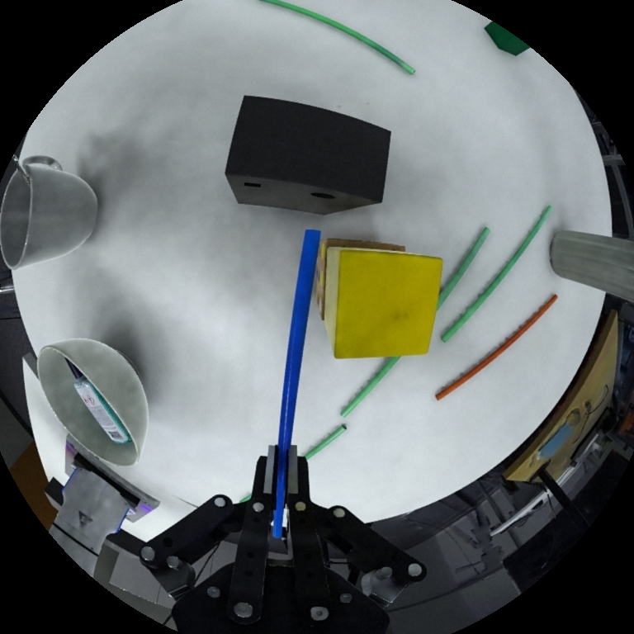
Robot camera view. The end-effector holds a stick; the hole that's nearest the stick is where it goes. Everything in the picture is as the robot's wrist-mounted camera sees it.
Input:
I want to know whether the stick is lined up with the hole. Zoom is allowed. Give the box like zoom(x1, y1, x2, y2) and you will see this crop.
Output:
zoom(270, 170, 410, 310)
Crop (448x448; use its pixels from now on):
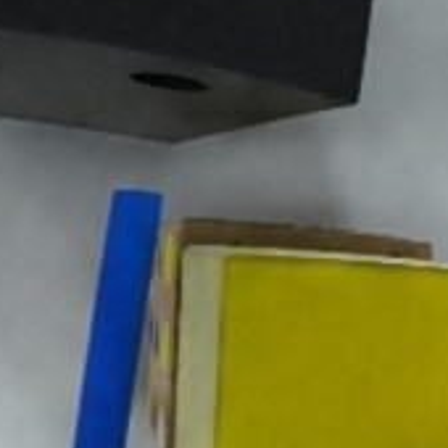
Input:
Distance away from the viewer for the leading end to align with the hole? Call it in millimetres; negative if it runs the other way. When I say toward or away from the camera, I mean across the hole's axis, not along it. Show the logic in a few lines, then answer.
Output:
Leading end at (138,193), hole at (170,82)
Gap along the axis ≈ 18.5 mm
Pushed straight in, it lands at (156,77)
Its miss has a component of 2.7 px toward the viewer
Scale that way ≈ 1.28 px/mm
Offset = 2.7 / 1.28 = 2.1 mm
=> +2.1
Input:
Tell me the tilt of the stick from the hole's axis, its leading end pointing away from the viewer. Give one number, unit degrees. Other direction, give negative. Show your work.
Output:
Leading end at (138,193)
30 mm back along its center line: (110,386)
If it were straight, that would be at (110,382)
The difference has a component of 5.4 px toward the viewer
At about 1.29 px/mm, that's 5.4 / 1.29 = 4.2 mm
Its rear end leans asin(4.2 / 30) = 8° that way, so its leading end points away from the viewer
=> +8
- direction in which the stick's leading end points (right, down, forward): [0.14, -0.98, -0.16]
